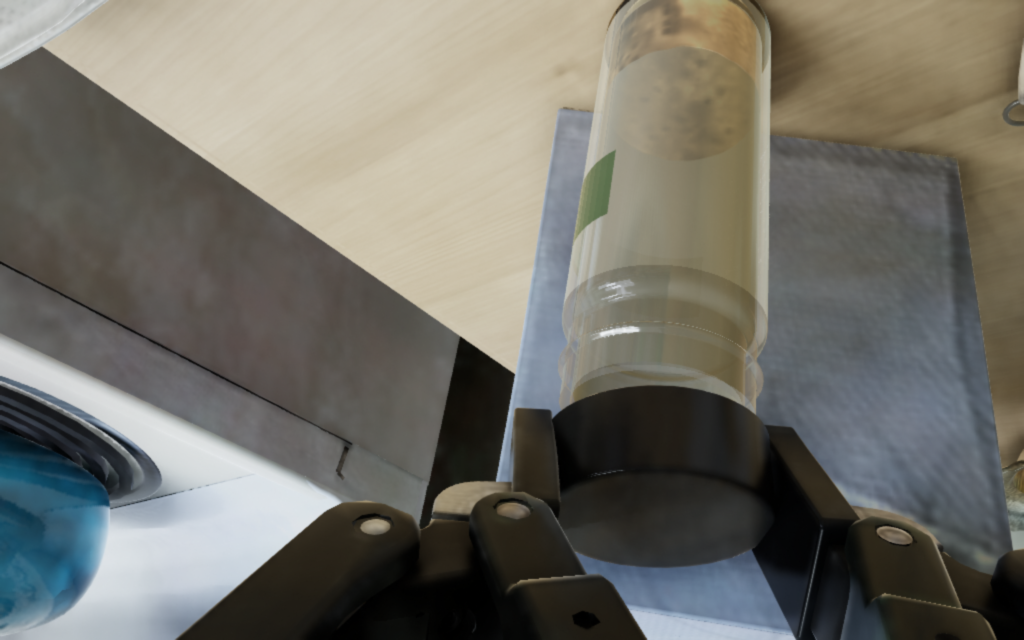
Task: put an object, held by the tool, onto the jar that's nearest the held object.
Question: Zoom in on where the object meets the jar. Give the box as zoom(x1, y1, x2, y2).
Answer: zoom(490, 250, 880, 640)
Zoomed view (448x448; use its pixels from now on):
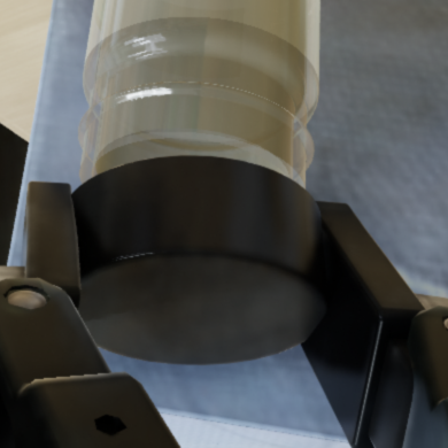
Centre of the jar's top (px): (189, 187)
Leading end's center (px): (188, 224)
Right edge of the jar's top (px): (304, 198)
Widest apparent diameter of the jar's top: 226 px
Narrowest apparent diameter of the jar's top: 100 px
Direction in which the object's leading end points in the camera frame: [0.07, -0.79, 0.60]
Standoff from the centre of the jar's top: 6 mm
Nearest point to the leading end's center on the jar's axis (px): (187, 218)
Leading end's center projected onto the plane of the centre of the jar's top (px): (190, 192)
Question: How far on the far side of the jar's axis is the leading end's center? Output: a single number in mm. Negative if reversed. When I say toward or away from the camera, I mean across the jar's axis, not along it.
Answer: 2
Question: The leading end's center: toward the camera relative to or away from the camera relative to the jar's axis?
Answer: Away
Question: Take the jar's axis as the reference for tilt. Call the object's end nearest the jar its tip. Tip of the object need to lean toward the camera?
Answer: Yes
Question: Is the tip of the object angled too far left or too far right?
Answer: Too far left
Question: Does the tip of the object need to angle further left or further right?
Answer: Further right
